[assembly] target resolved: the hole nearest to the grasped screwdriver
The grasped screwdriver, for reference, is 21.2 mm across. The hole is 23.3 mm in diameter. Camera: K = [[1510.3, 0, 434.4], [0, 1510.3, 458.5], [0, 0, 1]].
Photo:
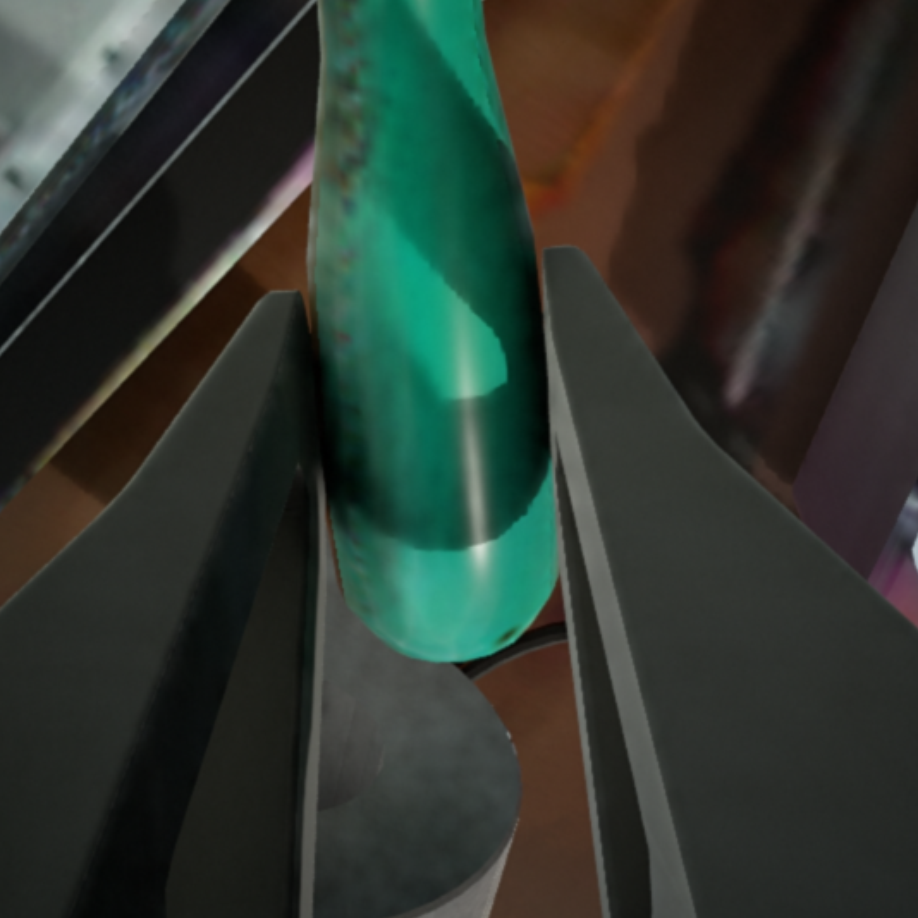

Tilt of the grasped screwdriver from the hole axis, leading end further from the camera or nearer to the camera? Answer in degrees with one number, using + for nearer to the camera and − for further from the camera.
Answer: -9
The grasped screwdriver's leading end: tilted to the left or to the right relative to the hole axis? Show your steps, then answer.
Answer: Leading end at [451, 613]
50 mm back along its center line: [413, 120]
If it were straight, that would be at [581, 106]
The difference has a component of 162.0 px to the left
At about 12.79 px/mm, that's 162.0 / 12.79 = 12.7 mm
Its tail end leans asin(12.7 / 50) = 15° that way, so its leading end points to the right
=> Right
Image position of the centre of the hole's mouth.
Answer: [270, 734]
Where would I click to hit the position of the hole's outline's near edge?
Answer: [247, 812]
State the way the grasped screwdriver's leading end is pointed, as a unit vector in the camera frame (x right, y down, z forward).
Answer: [0.07, 0.81, 0.58]
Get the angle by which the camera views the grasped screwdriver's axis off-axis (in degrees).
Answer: 49
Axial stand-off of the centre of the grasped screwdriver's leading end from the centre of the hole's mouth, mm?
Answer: 18.9 mm
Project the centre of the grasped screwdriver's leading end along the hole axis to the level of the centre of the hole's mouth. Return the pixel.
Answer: [412, 765]
